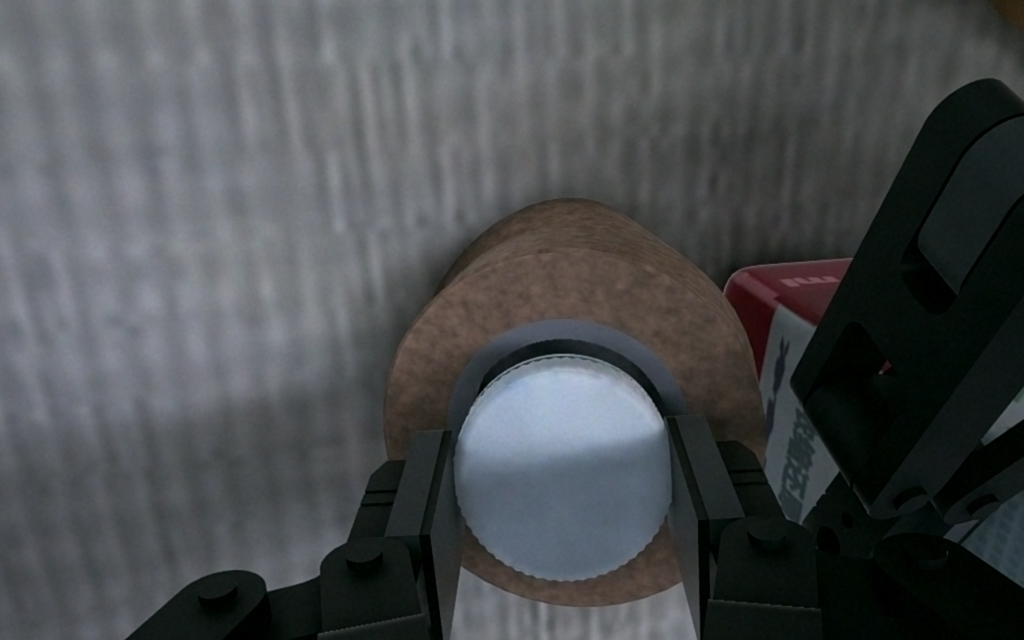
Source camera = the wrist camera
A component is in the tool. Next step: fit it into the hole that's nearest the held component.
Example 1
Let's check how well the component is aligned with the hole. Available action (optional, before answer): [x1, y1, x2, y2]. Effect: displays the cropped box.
[410, 270, 780, 640]
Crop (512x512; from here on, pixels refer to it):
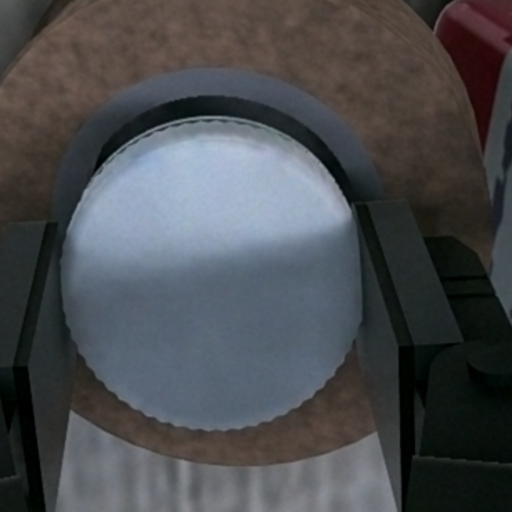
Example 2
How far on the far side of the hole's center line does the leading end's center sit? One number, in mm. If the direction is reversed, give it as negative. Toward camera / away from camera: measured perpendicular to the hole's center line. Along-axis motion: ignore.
-0.2
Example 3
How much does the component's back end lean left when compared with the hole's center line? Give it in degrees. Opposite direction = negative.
-5
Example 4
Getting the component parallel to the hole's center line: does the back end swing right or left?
left
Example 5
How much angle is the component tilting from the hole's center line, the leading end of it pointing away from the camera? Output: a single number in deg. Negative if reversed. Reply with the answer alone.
11
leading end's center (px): [213, 258]
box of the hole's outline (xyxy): [78, 95, 360, 362]
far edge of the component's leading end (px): [172, 392]
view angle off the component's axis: 15°
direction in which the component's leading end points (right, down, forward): [0.05, -0.12, 0.99]
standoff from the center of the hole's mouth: 9.0 mm
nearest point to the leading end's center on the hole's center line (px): [209, 258]
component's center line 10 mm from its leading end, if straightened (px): [202, 290]
